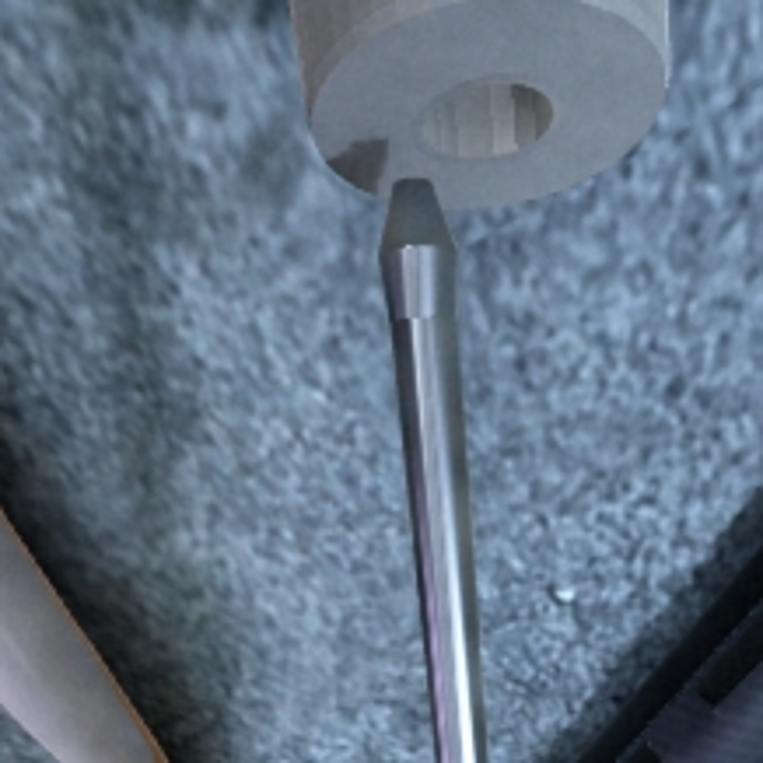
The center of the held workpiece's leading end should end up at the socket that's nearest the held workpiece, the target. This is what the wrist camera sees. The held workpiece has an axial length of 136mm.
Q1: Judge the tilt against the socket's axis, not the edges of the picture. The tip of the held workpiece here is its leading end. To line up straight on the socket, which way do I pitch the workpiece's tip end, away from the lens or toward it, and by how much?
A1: Away from the lens, 11°
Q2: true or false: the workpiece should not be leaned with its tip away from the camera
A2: false
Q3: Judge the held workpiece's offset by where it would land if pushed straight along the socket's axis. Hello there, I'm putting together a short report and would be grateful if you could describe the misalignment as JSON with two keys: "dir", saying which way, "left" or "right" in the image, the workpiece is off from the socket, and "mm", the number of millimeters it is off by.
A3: {"dir": "left", "mm": 4}
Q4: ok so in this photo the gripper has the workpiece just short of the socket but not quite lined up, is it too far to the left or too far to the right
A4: too far to the left
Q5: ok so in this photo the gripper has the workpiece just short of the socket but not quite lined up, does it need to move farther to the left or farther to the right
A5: farther to the right
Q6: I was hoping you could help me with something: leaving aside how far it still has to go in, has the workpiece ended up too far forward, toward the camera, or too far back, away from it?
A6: forward
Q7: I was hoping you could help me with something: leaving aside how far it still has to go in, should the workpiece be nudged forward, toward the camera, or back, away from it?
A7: back
